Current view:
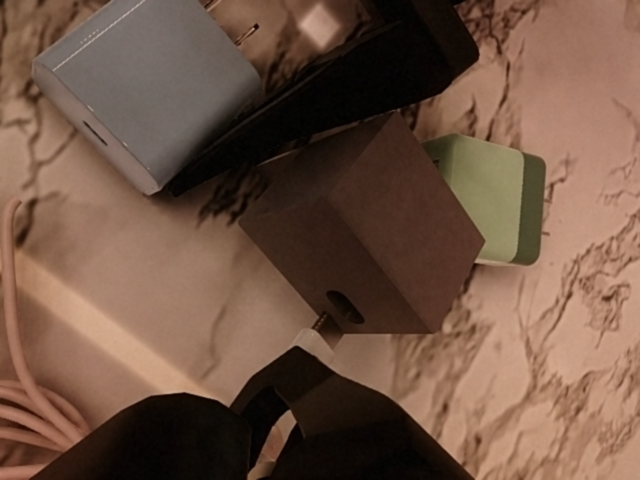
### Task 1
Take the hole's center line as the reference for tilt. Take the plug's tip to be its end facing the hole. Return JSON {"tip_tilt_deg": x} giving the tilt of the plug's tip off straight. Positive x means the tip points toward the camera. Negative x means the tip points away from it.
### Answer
{"tip_tilt_deg": -6}
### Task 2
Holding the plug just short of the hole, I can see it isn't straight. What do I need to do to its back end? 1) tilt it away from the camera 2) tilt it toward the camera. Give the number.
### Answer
1
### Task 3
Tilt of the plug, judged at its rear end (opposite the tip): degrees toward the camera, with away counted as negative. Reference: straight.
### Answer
6°
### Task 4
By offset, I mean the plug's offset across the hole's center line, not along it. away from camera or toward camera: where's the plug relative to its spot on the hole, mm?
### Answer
away from camera, 7.6 mm
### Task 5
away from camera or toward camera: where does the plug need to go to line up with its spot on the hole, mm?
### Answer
toward camera, 7.6 mm
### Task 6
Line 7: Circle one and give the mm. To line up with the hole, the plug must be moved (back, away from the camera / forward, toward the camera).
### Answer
Forward, toward the camera, 7.6 mm
